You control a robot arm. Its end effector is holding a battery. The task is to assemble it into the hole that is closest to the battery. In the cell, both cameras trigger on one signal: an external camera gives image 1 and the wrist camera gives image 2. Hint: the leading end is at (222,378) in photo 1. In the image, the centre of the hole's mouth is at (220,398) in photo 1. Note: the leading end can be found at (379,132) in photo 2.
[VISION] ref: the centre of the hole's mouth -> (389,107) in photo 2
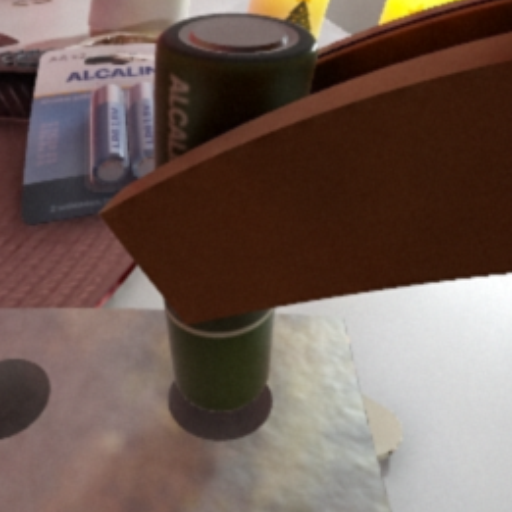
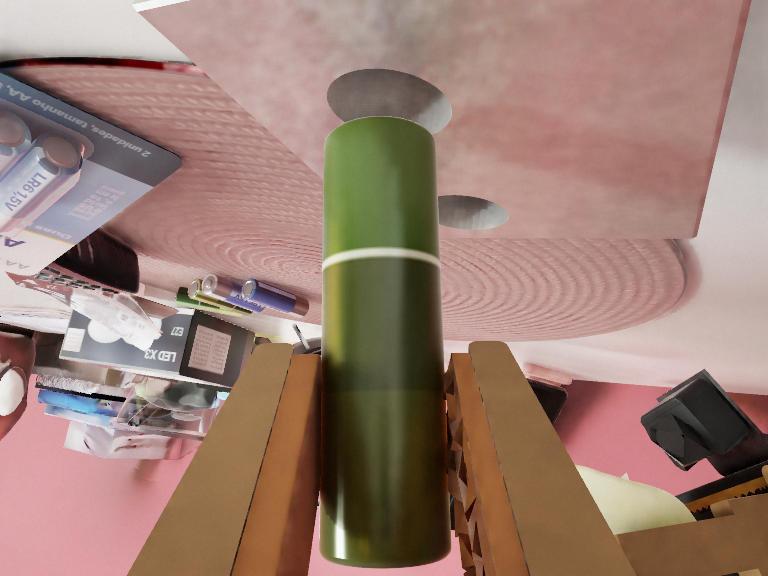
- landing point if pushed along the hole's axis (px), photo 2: (384,107)
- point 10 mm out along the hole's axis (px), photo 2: (377,178)
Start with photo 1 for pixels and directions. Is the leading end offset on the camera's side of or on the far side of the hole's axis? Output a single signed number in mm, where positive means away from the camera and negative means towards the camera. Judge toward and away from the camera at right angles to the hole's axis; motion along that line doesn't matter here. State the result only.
1
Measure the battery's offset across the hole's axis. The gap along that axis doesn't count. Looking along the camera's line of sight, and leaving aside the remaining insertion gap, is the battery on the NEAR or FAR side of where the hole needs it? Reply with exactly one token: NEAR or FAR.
FAR
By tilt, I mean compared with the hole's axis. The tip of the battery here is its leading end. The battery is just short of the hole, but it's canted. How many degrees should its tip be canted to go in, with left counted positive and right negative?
+3°
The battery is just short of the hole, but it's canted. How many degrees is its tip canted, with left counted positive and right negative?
-3°
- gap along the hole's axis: 4 mm
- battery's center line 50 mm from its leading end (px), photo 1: (239,33)
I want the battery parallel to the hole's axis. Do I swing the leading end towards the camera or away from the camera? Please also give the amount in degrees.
towards, 9 degrees
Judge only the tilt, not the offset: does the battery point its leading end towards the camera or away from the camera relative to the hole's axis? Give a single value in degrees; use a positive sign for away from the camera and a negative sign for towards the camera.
9
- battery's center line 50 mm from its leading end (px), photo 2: (385,555)
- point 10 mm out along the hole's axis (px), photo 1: (222,349)
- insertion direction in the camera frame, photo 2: [0.15, -0.96, 0.23]
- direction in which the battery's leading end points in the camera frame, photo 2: [-0.01, -0.97, 0.24]
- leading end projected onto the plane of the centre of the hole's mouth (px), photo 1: (221,394)
